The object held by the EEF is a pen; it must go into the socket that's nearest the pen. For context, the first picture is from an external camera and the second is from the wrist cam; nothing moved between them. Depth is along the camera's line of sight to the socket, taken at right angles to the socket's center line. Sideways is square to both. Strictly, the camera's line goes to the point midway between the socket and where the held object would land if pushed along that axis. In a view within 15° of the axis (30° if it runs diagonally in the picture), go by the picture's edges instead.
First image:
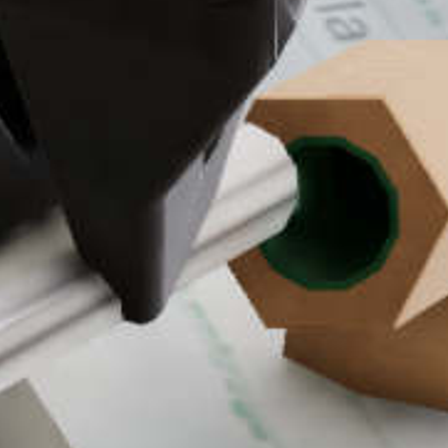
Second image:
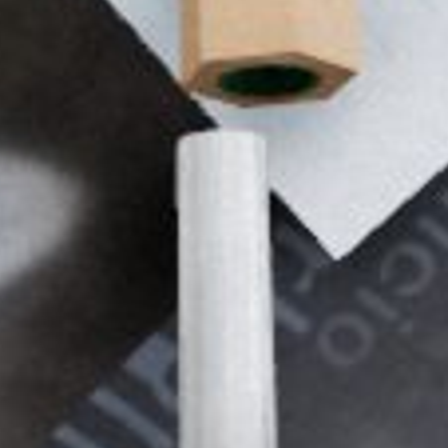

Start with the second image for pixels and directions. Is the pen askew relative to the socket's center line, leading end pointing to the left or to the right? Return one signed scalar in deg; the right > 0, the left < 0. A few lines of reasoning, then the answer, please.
Leading end at (221, 142)
30 mm back along its center line: (227, 416)
If it were straight, that would be at (227, 416)
The difference has a component of 0.6 px to the right
At about 9.39 px/mm, that's 0.6 / 9.39 = 0.1 mm
Its tail end leans asin(0.1 / 30) = 0° that way
So: 0
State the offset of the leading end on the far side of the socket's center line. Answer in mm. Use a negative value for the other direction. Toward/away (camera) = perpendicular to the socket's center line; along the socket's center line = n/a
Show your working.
The second image: leading end at (221, 142), socket at (268, 81)
The first image: leading end at (237, 184), socket at (323, 213)
Let g be the gap along the axis, d the offset away from the second image's camera, and s the offset to the right in the second image
s ≈ -5.6 mm
In the second image it looks 6.6 mm out along the axis: 0.95 g + 0.31 d + 0.01 s = 6.6
In the first image it looks -5.4 mm across the axis (down is positive): 0.73 d + 0.68 s = -5.4
Solving: g = 7.7 mm, d = -2.2 mm
So: -2.2
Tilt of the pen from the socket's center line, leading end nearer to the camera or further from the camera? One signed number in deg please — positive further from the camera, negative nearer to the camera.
0
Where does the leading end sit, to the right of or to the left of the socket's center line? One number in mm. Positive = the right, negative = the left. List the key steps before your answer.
Leading end at (221, 142), socket at (268, 81)
Gap along the axis ≈ 7.8 mm
Pushed straight in, it lands at (220, 77)
Its miss has a component of 48.0 px to the left
Scale that way ≈ 8.57 px/mm
Offset = 48.0 / 8.57 = 5.6 mm
So: -5.6
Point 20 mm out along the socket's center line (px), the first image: (258, 251)
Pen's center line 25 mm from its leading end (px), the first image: (152, 230)
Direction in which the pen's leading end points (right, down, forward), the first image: [0.20, -0.17, 0.96]
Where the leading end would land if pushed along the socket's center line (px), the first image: (263, 170)
